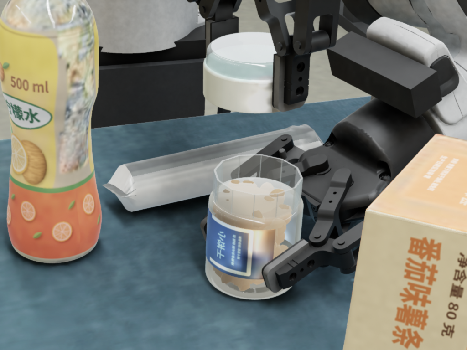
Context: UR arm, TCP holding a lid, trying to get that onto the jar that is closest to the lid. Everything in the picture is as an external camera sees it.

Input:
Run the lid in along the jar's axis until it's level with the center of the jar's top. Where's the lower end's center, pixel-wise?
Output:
(249, 175)
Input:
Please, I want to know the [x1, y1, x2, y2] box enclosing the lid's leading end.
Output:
[203, 74, 306, 113]
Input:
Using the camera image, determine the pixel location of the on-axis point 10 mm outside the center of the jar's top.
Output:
(258, 160)
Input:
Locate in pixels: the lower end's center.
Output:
(254, 93)
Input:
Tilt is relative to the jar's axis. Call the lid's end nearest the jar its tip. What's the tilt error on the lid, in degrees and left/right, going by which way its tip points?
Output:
2° right
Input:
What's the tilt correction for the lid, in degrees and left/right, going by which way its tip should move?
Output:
2° left
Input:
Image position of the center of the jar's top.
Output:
(257, 173)
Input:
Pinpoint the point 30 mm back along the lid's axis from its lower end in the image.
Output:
(255, 50)
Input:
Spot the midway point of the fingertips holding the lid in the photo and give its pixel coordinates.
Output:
(254, 88)
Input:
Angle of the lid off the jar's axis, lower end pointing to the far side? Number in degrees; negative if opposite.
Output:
-1
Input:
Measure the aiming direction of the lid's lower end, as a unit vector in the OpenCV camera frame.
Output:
[-0.02, 0.90, 0.44]
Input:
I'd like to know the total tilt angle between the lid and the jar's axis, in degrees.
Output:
2 degrees
